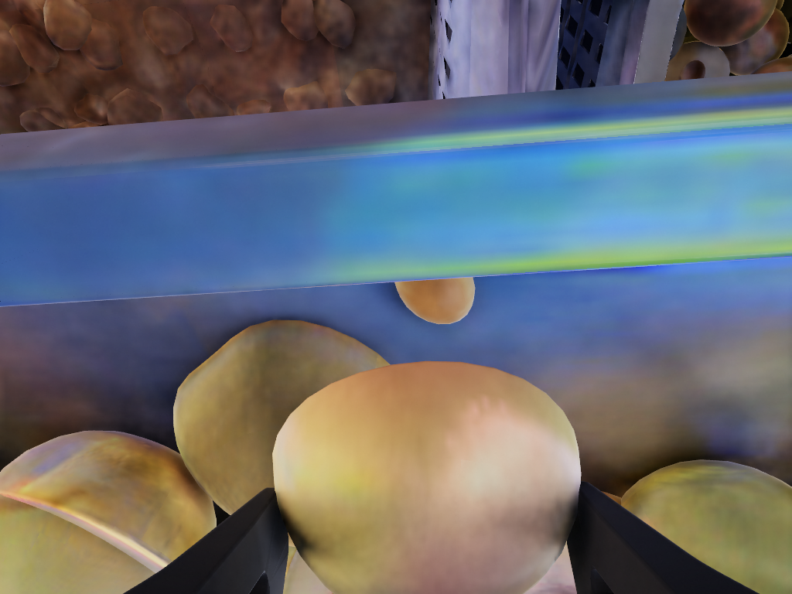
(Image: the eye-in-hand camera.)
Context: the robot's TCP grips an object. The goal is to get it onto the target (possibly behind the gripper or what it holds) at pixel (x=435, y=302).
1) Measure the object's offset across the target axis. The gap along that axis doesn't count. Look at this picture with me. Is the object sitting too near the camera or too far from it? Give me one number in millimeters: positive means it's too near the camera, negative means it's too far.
-8.1 mm
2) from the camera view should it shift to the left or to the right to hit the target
to the right
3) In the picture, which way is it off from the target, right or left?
left
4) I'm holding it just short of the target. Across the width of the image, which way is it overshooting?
To the left.
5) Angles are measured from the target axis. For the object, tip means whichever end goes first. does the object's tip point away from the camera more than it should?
no
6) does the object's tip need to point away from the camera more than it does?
yes
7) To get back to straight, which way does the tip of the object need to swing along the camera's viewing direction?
Away from the camera
